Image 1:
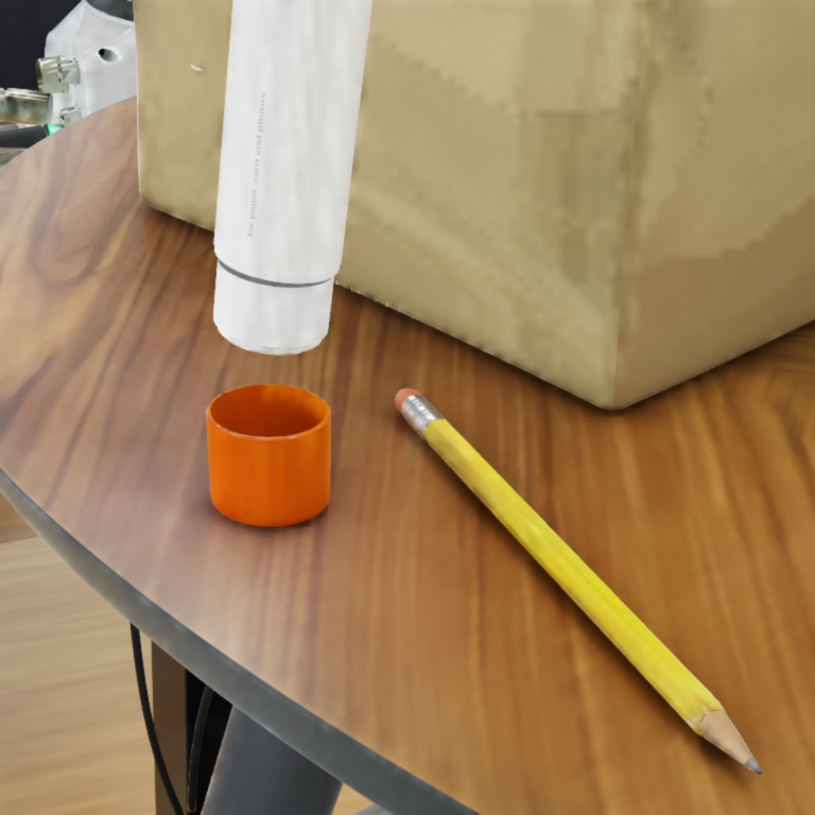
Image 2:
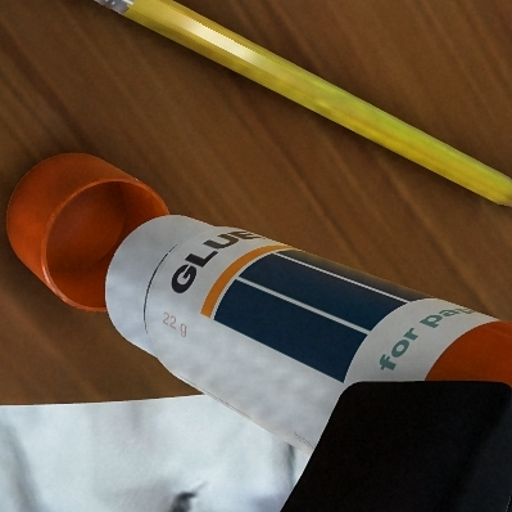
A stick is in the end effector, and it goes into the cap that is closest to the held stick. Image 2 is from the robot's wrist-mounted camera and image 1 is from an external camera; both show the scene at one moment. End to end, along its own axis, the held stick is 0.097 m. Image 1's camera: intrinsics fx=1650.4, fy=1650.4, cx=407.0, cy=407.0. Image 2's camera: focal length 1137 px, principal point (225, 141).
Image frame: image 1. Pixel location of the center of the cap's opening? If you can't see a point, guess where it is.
(268, 411)
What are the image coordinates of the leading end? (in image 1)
(269, 334)
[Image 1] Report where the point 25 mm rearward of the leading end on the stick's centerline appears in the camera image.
(281, 226)
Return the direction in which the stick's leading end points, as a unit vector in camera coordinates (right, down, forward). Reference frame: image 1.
[-0.14, 0.89, 0.44]
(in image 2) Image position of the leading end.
(159, 279)
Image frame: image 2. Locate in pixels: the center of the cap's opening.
(108, 244)
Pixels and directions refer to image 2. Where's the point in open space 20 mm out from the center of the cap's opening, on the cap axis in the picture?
(151, 275)
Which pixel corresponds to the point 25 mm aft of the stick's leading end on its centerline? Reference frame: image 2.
(234, 310)
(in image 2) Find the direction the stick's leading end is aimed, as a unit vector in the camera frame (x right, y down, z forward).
[-0.54, -0.10, 0.84]
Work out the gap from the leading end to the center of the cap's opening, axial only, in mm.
19.6
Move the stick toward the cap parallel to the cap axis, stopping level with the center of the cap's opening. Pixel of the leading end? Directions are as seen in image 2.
(117, 248)
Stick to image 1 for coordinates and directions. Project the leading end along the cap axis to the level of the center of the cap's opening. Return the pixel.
(270, 415)
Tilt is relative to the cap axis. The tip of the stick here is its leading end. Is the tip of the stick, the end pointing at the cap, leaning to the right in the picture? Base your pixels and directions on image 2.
No
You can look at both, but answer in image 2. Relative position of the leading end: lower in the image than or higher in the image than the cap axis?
Lower
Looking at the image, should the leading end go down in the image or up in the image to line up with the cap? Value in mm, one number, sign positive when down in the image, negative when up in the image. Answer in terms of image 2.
-1.1
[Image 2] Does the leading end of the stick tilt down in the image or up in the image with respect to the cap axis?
Down
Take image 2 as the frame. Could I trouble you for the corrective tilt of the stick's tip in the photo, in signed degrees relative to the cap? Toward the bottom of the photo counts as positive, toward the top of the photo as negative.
-5°
